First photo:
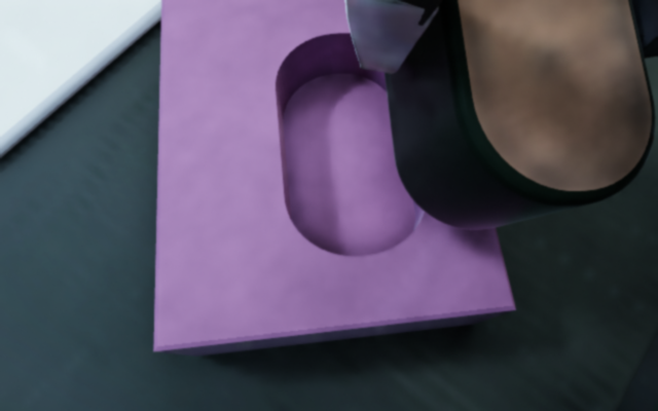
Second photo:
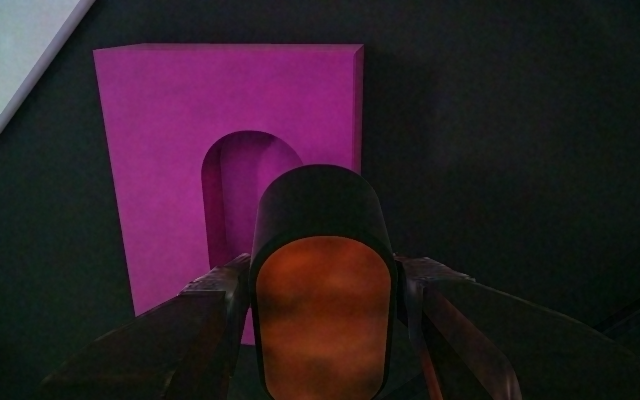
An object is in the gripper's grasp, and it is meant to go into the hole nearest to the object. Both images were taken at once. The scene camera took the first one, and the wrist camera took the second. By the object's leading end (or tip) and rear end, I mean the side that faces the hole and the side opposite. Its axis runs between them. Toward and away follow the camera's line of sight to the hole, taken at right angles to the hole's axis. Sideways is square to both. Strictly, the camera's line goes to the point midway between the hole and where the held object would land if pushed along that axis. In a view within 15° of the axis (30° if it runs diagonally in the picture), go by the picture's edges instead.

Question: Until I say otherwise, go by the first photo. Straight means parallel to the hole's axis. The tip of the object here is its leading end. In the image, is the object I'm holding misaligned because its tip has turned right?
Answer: No
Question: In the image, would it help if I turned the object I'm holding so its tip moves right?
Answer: Yes
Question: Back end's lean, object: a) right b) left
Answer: a
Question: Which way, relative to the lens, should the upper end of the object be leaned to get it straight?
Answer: Away from the lens
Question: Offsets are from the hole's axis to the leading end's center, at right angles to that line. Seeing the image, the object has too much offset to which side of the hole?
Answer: The right
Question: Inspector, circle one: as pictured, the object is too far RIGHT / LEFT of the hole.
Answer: Right
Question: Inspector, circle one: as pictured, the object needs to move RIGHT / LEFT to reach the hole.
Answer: Left
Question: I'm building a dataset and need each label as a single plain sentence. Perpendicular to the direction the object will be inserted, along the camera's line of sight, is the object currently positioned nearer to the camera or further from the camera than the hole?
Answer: It is positioned further from the camera.
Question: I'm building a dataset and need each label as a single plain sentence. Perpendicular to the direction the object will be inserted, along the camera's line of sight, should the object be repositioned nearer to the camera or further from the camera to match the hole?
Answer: It should be repositioned nearer to the camera.
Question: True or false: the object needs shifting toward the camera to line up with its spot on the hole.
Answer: True
